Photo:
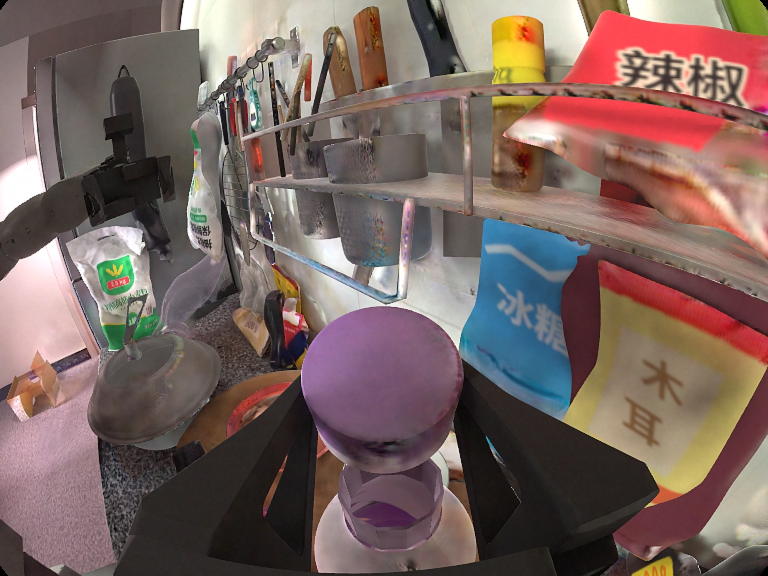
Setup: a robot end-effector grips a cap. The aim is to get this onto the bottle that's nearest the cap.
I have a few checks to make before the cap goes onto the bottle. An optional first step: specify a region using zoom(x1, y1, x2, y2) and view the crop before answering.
zoom(240, 276, 540, 576)
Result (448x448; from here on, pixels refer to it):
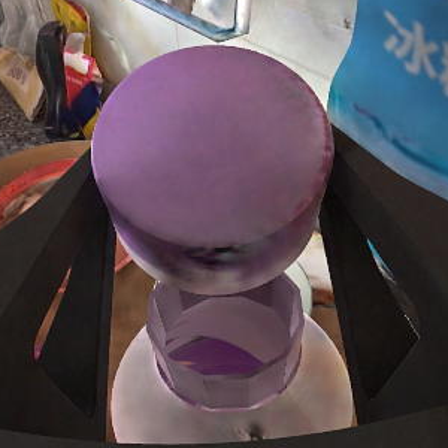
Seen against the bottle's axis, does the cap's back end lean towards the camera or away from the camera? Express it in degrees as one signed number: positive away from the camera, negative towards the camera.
-18
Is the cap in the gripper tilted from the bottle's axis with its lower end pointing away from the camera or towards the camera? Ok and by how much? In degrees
away, 18°
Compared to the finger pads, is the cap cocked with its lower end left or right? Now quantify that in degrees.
0°
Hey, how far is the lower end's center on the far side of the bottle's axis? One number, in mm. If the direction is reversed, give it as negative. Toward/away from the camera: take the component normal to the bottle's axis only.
12
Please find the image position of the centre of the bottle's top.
[224, 310]
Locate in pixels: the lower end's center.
[214, 194]
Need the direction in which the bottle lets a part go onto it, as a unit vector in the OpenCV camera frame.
[0.06, 0.89, 0.45]
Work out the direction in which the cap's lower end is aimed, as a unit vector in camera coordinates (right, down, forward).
[0.02, 0.72, 0.70]
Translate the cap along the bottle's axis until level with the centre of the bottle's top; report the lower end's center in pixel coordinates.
[222, 275]
